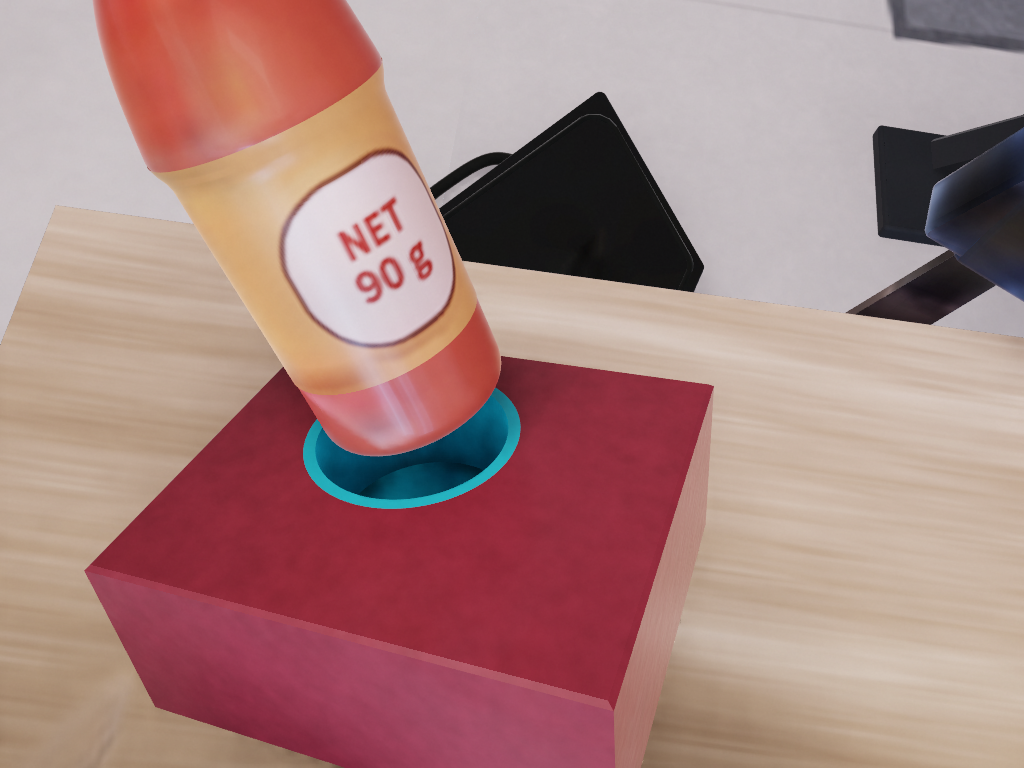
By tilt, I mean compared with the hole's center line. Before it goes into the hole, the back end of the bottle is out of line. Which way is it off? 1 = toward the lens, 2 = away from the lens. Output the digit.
2

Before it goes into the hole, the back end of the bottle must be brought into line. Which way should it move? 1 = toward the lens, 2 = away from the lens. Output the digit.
1

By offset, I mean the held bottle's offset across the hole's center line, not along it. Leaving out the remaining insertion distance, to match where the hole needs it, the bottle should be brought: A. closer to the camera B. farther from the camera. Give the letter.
A

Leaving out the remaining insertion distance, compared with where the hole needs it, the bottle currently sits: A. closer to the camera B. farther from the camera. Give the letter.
B

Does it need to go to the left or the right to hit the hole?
left

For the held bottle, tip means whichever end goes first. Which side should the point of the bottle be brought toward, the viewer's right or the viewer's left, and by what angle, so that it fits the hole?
The viewer's left, 15.1°
